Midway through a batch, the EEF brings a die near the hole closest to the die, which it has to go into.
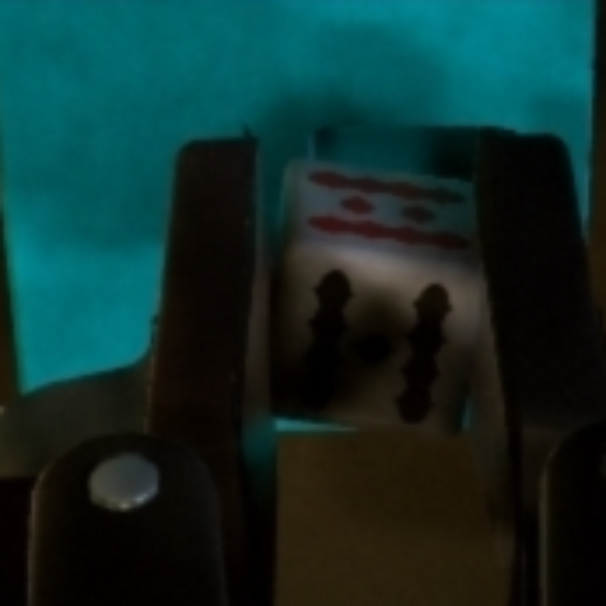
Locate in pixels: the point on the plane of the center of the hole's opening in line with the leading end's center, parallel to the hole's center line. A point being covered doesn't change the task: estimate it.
(372, 193)

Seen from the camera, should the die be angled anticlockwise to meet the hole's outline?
Yes

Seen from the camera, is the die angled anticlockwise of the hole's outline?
No

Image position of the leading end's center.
(370, 250)

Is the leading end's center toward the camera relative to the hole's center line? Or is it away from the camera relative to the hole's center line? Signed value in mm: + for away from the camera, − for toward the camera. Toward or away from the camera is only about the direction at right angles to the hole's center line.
-2.2

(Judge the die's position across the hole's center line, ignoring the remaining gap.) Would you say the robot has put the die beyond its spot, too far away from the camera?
No

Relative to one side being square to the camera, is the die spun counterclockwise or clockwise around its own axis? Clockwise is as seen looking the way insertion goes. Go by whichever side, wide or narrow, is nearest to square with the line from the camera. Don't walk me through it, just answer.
Clockwise

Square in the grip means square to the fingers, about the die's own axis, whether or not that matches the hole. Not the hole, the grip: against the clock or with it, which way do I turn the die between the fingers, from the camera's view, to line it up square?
against

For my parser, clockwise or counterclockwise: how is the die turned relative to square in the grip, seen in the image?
clockwise

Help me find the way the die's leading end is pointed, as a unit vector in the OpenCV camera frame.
[-0.06, -0.47, 0.88]

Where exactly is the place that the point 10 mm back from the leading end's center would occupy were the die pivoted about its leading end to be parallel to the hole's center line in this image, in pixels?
(369, 323)

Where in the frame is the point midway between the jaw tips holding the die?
(369, 242)

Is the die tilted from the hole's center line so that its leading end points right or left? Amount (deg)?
1° left

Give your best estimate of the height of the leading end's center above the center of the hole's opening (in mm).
8.3

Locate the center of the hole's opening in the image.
(416, 216)

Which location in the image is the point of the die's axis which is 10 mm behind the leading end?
(371, 311)

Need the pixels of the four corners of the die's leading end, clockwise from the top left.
(287, 150), (485, 178), (450, 346), (258, 320)

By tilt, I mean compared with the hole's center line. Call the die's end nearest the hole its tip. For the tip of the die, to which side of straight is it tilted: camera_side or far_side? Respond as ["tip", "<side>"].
["tip", "far_side"]
